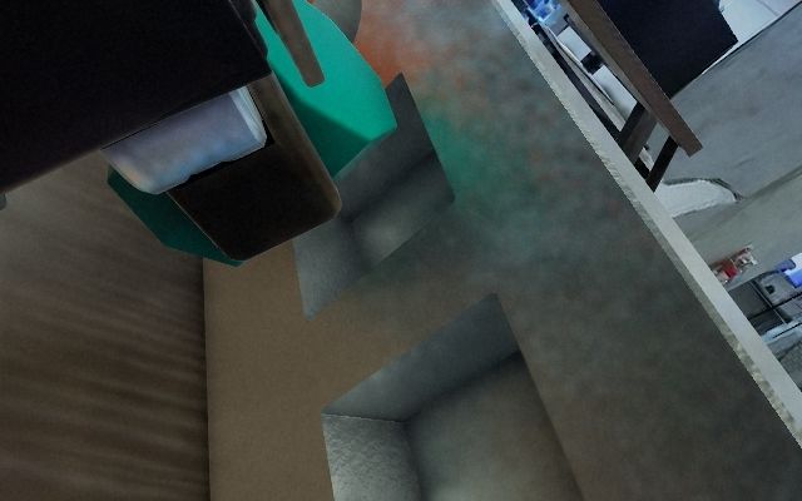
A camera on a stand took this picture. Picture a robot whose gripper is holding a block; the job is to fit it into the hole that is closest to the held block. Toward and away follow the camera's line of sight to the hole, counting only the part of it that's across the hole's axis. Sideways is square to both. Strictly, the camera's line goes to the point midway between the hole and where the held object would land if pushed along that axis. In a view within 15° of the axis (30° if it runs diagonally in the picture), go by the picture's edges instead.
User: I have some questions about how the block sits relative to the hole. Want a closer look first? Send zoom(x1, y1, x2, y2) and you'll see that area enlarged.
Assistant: zoom(70, 0, 550, 480)
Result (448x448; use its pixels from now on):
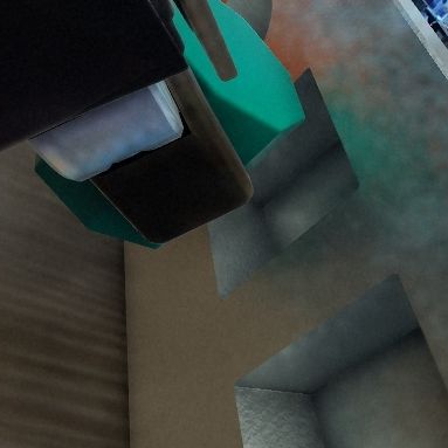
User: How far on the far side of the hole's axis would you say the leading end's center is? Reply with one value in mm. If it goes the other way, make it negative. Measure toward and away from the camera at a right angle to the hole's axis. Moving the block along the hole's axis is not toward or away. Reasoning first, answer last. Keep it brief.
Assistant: Leading end at (238, 153), hole at (265, 182)
Gap along the axis ≈ 2.3 mm
Pushed straight in, it lands at (246, 157)
Its miss has a component of 28.3 px away from the camera
Scale that way ≈ 2.43 px/mm
Offset = 28.3 / 2.43 = 11.6 mm
Final answer: +11.6
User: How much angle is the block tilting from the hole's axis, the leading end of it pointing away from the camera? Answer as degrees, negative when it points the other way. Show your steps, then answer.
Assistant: If it were straight, the block would be seen about 59° from end-on
It's seen about 58° from end-on
Its back end leans 59 - 58 = 1° towards the camera, so its leading end points away from the camera
Final answer: +1
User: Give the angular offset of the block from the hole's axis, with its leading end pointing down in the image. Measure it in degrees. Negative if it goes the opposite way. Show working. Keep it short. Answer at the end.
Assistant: Leading end at (238, 153)
10 mm back along its center line: (203, 135)
If it were straight, that would be at (203, 135)
The difference has a component of 0.1 px down in the image
At about 4.56 px/mm, that's 0.1 / 4.56 = 0.0 mm
Its back end leans asin(0.0 / 10) = 0° that way
Final answer: 0
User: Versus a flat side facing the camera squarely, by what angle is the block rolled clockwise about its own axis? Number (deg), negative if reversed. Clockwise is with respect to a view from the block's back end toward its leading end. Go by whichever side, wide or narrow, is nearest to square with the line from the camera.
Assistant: +33
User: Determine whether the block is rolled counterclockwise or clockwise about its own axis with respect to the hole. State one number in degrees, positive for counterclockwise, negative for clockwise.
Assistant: -1
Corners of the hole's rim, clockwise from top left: (309, 66), (360, 186), (220, 302), (200, 180)
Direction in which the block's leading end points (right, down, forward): [0.67, 0.28, 0.69]
